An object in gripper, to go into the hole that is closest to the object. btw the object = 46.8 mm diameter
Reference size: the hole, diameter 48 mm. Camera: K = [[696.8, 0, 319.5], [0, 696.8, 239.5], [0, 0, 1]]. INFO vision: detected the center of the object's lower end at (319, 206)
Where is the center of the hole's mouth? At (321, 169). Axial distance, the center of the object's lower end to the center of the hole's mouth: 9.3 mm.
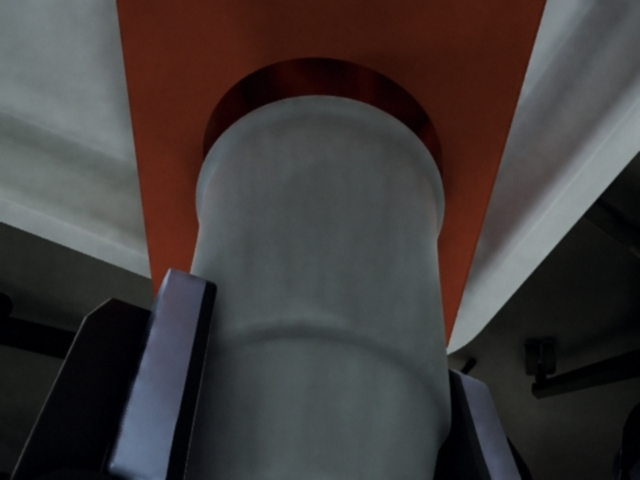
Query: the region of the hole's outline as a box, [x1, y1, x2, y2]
[202, 58, 443, 258]
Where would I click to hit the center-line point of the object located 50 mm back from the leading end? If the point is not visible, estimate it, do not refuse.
(306, 414)
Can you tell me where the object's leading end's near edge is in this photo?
(340, 94)
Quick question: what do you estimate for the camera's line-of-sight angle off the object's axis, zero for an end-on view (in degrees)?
34.0°
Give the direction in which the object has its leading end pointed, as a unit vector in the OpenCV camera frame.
[0.04, -0.60, 0.80]
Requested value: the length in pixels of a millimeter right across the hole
5.0
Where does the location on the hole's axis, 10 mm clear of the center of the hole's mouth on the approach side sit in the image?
(315, 199)
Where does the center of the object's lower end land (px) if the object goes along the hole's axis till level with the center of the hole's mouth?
(325, 178)
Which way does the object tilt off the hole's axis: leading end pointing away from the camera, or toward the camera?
Away
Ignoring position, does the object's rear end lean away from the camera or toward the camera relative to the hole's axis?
Toward
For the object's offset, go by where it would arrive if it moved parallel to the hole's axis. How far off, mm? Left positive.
-1.1 mm
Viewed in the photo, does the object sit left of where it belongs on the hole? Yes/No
No
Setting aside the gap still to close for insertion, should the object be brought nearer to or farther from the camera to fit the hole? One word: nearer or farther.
nearer
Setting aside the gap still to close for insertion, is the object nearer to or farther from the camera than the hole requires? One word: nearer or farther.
farther
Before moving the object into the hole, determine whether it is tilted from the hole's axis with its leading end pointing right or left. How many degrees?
Left, 3.7°
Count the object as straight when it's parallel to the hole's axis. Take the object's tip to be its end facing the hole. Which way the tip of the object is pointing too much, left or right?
It points too much to the left.
